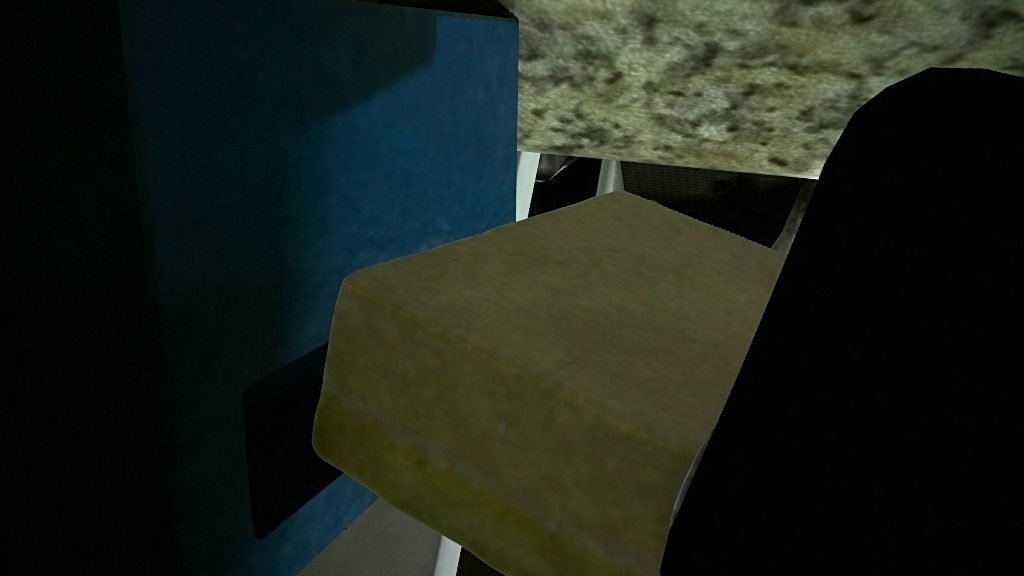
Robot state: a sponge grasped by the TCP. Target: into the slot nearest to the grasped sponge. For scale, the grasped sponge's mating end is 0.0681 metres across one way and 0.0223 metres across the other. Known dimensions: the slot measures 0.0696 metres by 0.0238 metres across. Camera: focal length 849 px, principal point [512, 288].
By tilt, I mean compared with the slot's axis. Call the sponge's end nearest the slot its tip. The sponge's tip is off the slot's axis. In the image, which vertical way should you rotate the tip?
Down

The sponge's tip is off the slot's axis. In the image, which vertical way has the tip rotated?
Up

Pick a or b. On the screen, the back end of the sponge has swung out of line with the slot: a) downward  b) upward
a

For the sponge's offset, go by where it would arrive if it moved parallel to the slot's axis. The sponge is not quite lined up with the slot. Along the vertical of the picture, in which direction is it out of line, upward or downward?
Upward

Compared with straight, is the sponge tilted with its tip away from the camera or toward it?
It's tilted with its tip away from the camera.

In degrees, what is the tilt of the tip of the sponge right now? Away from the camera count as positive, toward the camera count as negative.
+3°

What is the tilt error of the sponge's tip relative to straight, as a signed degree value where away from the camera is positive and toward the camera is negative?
+3°

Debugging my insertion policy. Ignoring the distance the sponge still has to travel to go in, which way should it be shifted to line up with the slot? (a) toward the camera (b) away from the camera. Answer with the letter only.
b
